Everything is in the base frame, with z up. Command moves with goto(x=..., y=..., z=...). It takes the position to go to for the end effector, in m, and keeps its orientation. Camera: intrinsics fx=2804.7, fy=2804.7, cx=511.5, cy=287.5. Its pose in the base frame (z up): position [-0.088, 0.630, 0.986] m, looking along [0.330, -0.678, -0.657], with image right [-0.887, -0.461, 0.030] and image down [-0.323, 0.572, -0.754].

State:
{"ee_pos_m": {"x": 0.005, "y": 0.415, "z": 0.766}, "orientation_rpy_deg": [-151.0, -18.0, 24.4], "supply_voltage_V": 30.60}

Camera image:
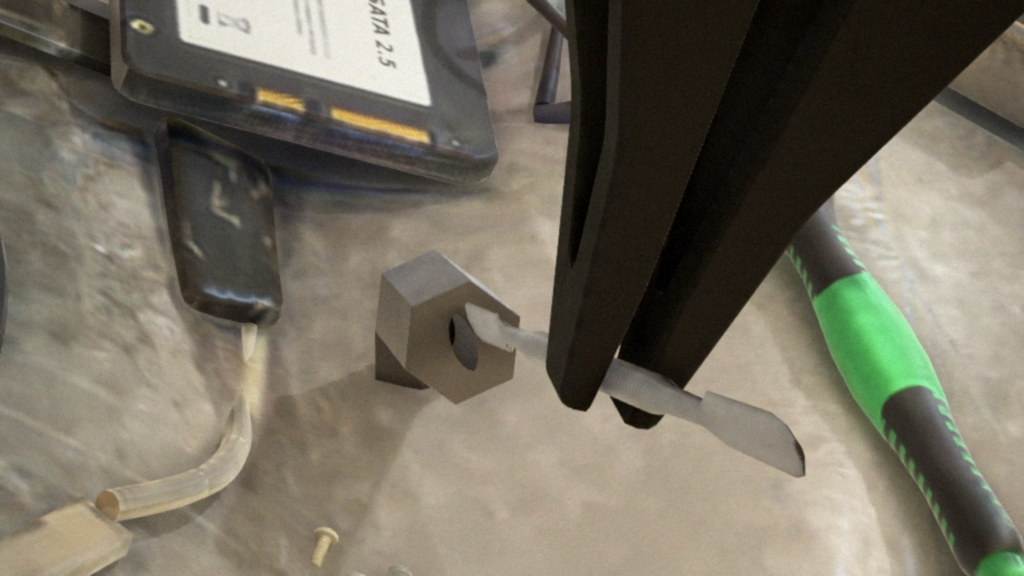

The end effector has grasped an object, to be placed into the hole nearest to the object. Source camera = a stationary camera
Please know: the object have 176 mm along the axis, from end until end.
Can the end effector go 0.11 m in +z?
goto(x=0.005, y=0.415, z=0.876)
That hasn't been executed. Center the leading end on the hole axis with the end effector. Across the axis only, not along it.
goto(x=0.005, y=0.417, z=0.763)
